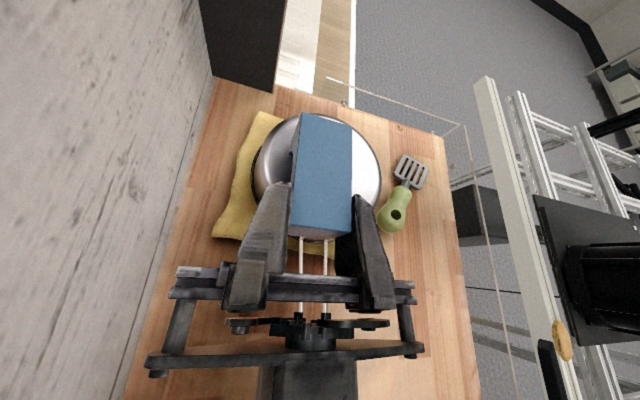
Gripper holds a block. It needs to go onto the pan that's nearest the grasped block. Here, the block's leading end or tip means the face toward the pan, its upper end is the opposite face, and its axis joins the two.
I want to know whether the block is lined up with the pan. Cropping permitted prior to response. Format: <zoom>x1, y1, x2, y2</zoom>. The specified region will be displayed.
<zoom>80, 30, 430, 380</zoom>
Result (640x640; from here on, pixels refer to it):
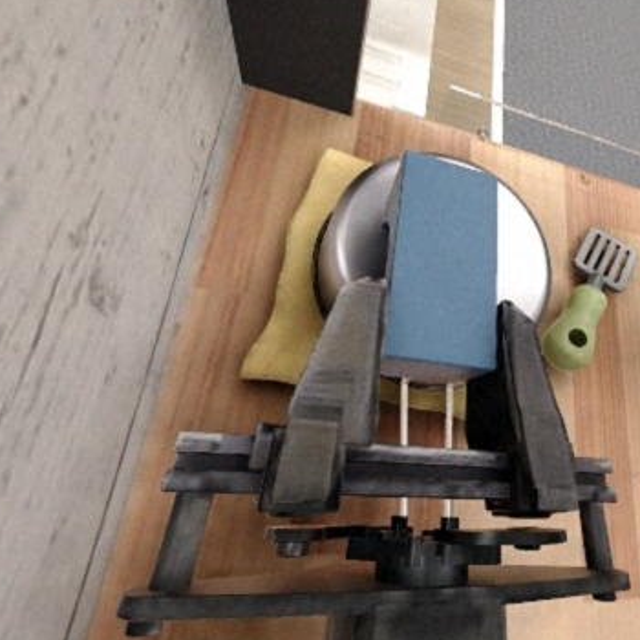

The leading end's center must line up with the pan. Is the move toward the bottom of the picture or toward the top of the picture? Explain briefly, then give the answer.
Leading end at (418, 290), pan at (453, 248)
Gap along the axis ≈ 1.4 mm
Pushed straight on, it lands at (417, 291)
Its miss has a component of 47.5 px toward the bottom of the picture
Scale that way ≈ 2.56 px/mm
Offset = 47.5 / 2.56 = 18.6 mm
So: up
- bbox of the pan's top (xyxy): [335, 151, 551, 362]
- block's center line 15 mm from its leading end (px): (432, 273)
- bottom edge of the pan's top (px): (455, 363)
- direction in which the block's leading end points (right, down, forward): [-0.33, 0.29, 0.90]
